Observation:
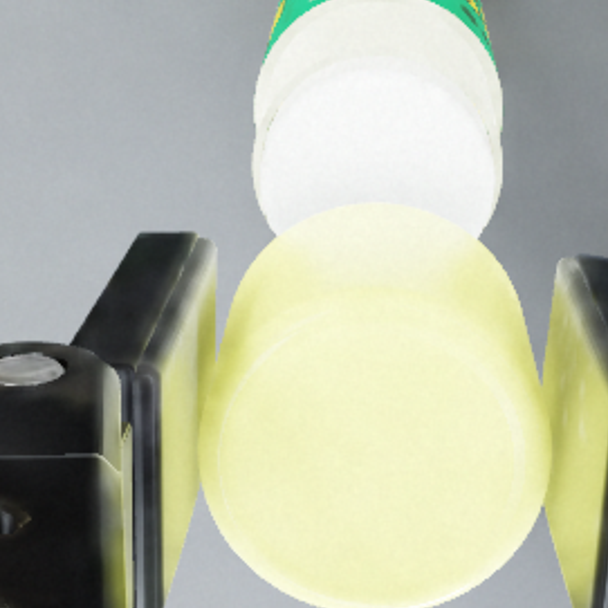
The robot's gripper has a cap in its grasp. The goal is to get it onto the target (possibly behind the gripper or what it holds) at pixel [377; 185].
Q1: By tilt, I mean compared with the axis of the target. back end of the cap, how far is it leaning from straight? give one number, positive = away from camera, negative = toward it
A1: -6°

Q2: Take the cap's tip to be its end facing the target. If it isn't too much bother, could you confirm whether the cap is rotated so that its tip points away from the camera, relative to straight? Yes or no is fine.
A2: Yes

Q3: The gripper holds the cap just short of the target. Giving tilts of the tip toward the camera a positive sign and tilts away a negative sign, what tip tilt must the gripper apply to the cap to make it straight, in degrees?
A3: +6°

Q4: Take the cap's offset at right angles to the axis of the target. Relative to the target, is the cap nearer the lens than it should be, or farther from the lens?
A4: Farther

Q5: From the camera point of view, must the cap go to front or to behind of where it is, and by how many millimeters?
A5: To front, 14 mm
